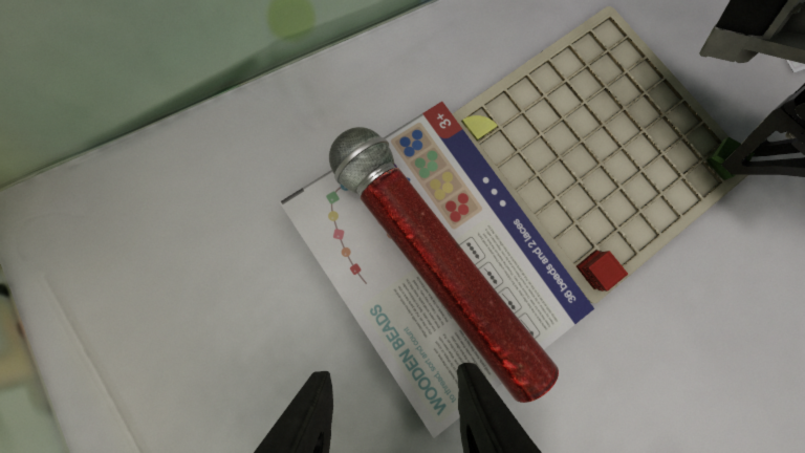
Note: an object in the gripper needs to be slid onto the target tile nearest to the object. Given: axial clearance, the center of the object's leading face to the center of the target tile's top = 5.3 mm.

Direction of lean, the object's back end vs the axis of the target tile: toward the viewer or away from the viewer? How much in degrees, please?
2.0 deg toward
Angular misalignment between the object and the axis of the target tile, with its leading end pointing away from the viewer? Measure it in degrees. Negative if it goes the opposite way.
2.0
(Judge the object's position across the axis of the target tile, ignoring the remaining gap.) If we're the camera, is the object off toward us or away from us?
toward us
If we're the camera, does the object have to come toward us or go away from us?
away from us
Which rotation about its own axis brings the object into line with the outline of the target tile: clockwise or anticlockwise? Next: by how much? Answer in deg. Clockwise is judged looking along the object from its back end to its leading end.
13.1 deg clockwise
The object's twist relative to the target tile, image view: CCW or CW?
CCW
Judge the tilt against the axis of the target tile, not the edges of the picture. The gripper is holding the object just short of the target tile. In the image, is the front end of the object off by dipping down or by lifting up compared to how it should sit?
down
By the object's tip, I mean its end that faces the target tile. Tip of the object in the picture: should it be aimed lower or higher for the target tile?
higher
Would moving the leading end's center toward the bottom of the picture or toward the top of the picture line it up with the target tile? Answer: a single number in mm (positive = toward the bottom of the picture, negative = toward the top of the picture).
3.5
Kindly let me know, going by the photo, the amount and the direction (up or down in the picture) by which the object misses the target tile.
Up, 3.5 mm
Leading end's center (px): [730, 156]
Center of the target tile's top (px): [732, 159]
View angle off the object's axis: 50.8 deg
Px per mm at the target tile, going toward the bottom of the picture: 1.1
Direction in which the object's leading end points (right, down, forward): [0.04, 0.27, 0.96]
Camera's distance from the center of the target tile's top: 43.1 cm
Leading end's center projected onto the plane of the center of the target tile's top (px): [724, 158]
